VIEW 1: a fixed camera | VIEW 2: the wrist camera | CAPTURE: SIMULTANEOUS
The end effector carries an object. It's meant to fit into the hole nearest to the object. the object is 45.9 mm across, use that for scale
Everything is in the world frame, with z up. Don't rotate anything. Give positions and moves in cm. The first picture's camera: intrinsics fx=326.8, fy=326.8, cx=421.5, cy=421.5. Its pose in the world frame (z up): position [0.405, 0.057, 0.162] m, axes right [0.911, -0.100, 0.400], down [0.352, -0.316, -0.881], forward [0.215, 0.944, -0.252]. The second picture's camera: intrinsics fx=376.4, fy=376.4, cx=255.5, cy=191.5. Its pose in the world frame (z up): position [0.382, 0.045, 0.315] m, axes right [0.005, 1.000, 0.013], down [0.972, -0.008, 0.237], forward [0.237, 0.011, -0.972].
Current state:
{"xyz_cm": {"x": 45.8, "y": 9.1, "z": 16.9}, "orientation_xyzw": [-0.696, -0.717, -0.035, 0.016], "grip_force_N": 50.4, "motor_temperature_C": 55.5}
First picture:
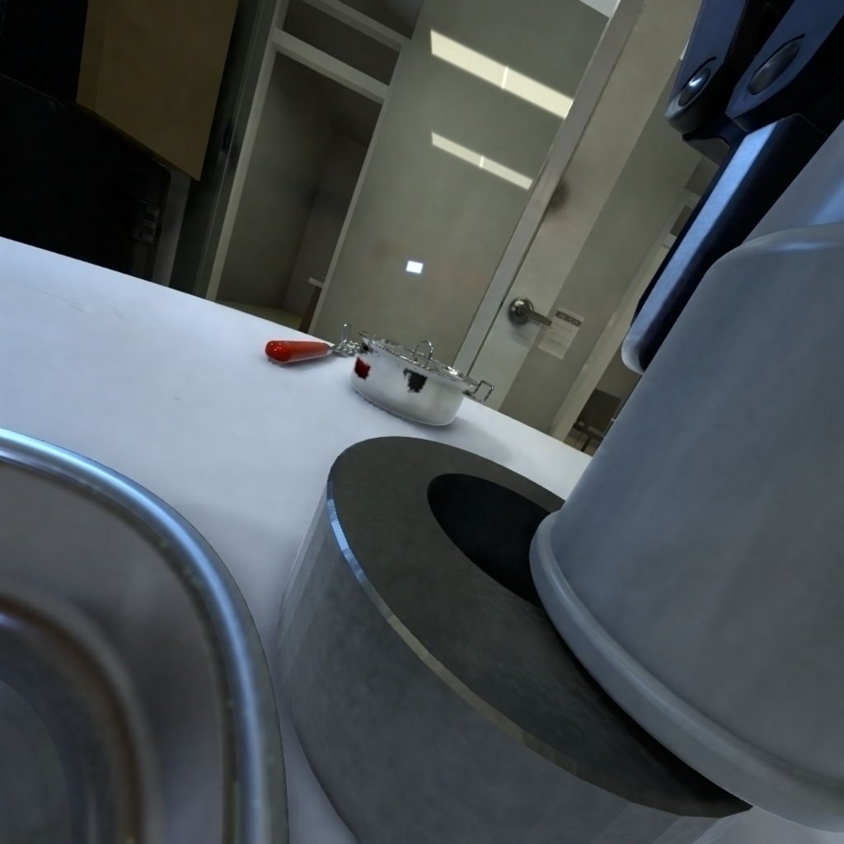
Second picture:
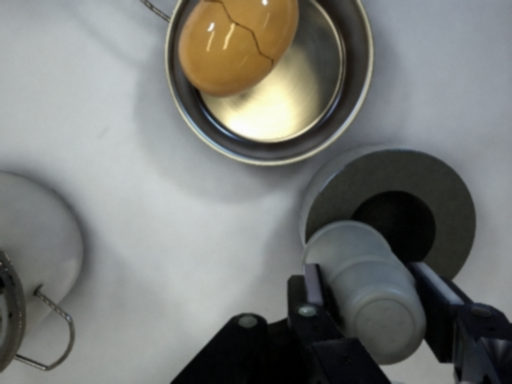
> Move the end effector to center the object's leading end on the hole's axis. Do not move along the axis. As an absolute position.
{"x": 44.4, "y": 11.5, "z": 16.9}
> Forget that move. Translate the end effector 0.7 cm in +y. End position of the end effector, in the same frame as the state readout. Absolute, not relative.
{"x": 45.8, "y": 9.8, "z": 16.9}
